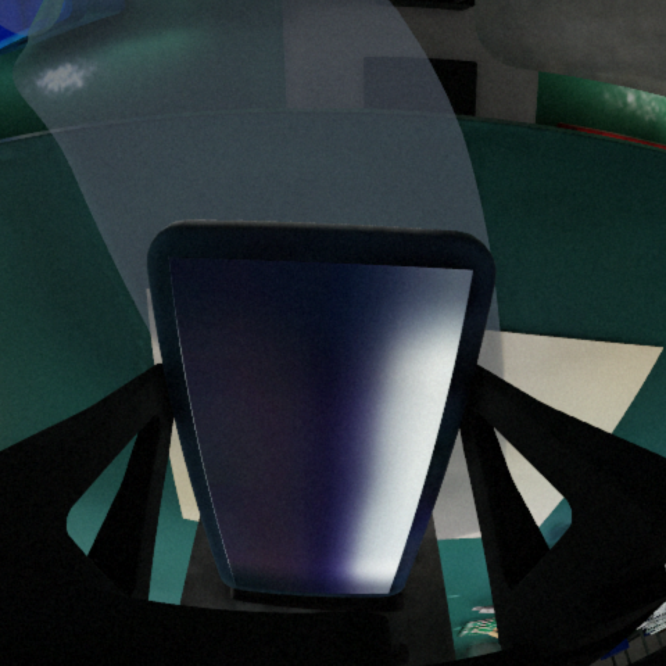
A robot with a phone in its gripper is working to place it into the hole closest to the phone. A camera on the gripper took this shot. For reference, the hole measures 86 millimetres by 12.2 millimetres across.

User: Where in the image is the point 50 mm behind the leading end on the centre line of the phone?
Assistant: x=313, y=537
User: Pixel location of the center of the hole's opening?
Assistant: x=319, y=598
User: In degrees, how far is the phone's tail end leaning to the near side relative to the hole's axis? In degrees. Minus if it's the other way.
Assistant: -1
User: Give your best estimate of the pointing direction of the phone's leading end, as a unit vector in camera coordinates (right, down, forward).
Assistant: [-0.04, 0.91, 0.42]
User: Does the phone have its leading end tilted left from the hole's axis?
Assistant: no
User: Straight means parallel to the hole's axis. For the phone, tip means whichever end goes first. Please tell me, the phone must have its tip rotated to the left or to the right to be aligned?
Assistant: To the left.
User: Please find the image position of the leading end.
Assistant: x=312, y=590
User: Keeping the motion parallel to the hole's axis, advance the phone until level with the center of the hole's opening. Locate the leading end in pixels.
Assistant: x=308, y=598
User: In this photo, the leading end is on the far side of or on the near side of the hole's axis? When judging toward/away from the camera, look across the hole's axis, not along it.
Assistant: near side
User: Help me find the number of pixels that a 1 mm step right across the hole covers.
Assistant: 2.0
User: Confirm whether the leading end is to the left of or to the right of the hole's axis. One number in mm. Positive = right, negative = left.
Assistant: -4.8
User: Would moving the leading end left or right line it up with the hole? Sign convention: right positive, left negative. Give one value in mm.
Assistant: 4.8
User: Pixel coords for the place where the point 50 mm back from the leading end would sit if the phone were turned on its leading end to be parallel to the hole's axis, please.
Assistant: x=330, y=545
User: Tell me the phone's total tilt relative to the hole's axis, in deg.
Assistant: 8 degrees
